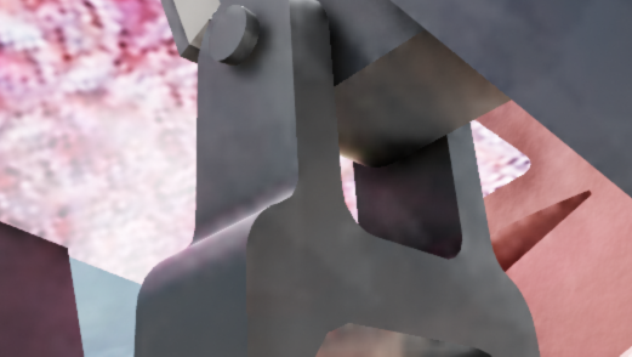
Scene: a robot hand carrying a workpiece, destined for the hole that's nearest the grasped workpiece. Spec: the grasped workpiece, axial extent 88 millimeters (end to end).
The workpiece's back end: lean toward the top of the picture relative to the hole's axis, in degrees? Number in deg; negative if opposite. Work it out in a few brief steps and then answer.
Leading end at (424, 254)
50 mm back along its center line: (189, 132)
If it were straight, that would be at (196, 185)
The difference has a component of 51.4 px toward the top of the picture
At about 6.9 px/mm, that's 51.4 / 6.9 = 7.4 mm
Its back end leans asin(7.4 / 50) = 9° that way, so its leading end points toward the bottom of the picture
Final answer: 9

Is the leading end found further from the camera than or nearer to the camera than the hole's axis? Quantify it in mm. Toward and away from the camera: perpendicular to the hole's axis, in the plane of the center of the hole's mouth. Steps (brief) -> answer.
Leading end at (424, 254), hole at (466, 278)
Gap along the axis ≈ 9.9 mm
Pushed straight in, it lands at (457, 264)
Its miss has a component of 12.3 px further from the camera
Scale that way ≈ 4.14 px/mm
Offset = 12.3 / 4.14 = 3.0 mm
Final answer: 3.0 mm further

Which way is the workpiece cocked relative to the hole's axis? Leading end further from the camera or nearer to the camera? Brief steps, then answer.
If it were straight, the workpiece would be seen about 42° from end-on
It's seen about 53° from end-on
Its back end leans 53 - 42 = 11° further from the camera, so its leading end points nearer to the camera
Final answer: Nearer
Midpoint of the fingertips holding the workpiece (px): (88, 76)
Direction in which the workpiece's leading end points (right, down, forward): [0.73, 0.44, 0.52]
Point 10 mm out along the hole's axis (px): (432, 269)
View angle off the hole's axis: 39°
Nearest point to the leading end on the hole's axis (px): (433, 269)
